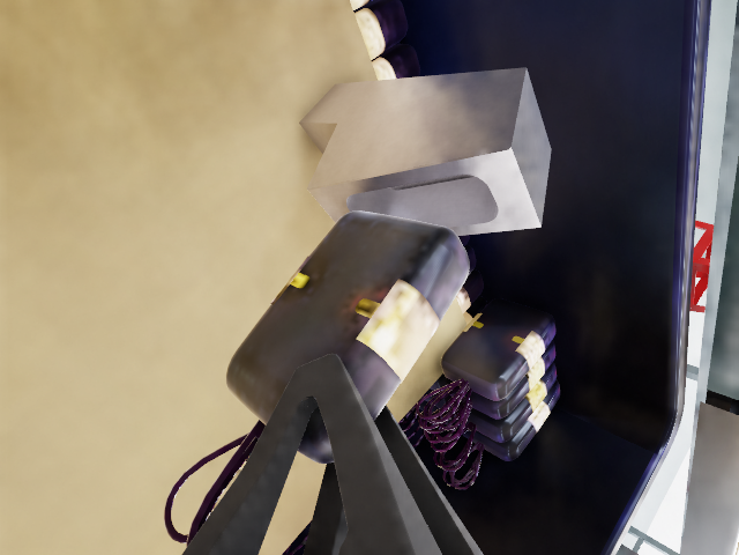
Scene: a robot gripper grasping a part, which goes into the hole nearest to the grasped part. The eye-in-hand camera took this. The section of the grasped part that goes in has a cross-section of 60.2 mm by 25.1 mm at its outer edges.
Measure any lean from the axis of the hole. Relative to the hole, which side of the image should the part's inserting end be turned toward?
Left
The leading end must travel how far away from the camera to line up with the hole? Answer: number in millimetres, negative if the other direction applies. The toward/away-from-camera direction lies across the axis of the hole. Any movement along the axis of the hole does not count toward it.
0
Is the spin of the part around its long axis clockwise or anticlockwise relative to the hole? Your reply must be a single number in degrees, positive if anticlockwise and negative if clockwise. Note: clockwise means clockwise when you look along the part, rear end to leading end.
1
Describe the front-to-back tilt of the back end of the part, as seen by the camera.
Leaning away from the camera
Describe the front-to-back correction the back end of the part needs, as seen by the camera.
Leaning toward the camera
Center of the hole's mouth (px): [417, 208]
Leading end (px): [410, 229]
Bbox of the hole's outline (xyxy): [338, 170, 504, 236]
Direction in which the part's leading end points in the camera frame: [0.56, -0.77, 0.30]
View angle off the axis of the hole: 51°
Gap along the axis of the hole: 11 mm
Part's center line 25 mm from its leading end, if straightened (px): [393, 283]
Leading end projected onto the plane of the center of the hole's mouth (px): [417, 207]
